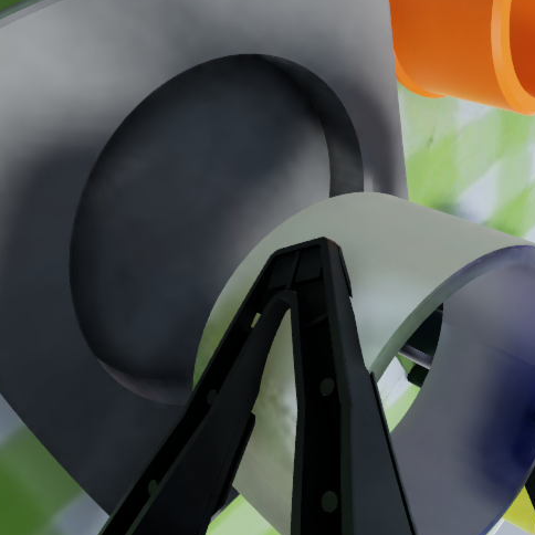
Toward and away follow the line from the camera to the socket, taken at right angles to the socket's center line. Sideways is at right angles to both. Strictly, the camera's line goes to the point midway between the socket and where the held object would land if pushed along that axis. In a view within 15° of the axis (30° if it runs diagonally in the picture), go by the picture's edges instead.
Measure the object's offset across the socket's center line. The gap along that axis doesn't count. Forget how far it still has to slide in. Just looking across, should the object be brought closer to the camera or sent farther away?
closer
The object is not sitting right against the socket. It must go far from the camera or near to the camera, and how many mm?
Near to the camera, by 27 mm.
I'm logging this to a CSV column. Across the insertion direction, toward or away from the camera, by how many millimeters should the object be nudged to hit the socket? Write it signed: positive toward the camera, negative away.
27
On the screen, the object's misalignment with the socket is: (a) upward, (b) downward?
(b) downward
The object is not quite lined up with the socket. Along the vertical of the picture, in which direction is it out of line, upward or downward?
Downward
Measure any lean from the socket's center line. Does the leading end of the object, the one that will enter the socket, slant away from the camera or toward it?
away
